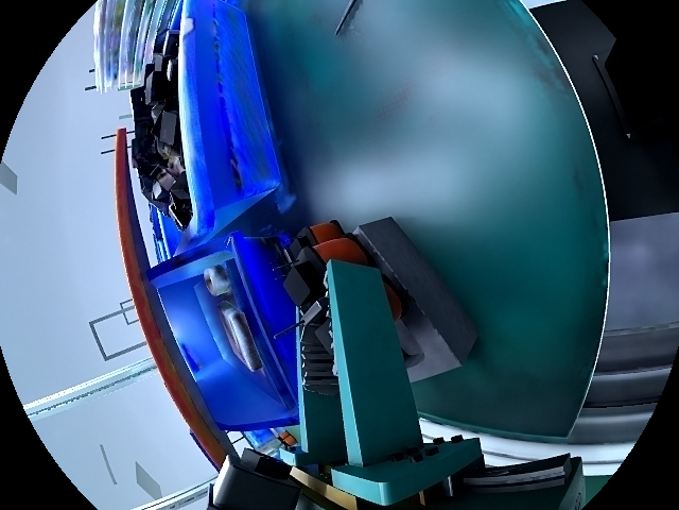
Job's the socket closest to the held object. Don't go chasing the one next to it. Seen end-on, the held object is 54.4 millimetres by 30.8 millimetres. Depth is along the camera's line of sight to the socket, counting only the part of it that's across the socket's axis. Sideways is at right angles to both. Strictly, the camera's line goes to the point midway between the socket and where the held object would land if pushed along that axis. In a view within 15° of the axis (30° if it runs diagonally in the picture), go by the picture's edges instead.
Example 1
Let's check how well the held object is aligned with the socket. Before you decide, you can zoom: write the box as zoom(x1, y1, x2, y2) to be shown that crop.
zoom(180, 140, 470, 430)
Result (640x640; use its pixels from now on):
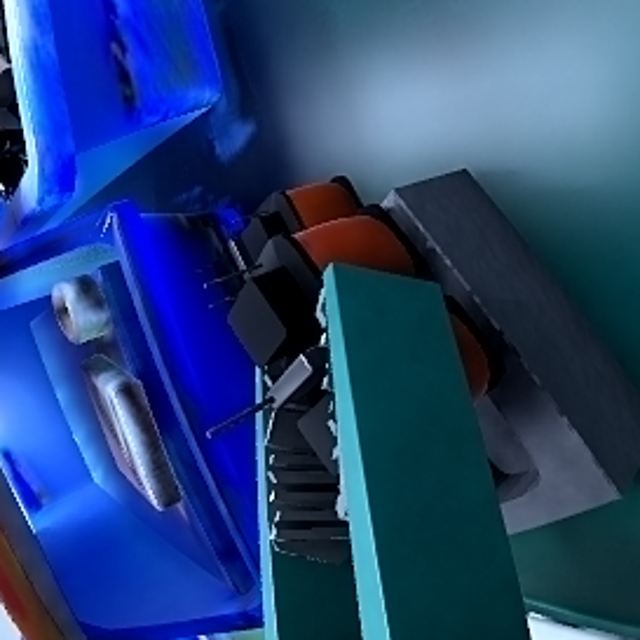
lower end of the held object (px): (409, 313)
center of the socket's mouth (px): (451, 421)
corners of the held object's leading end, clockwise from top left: (373, 194), (513, 374), (440, 420), (324, 263)
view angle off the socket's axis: 48°
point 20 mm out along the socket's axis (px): (404, 459)
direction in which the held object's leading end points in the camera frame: [0.69, -0.28, 0.67]
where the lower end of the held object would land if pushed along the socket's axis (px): (421, 306)
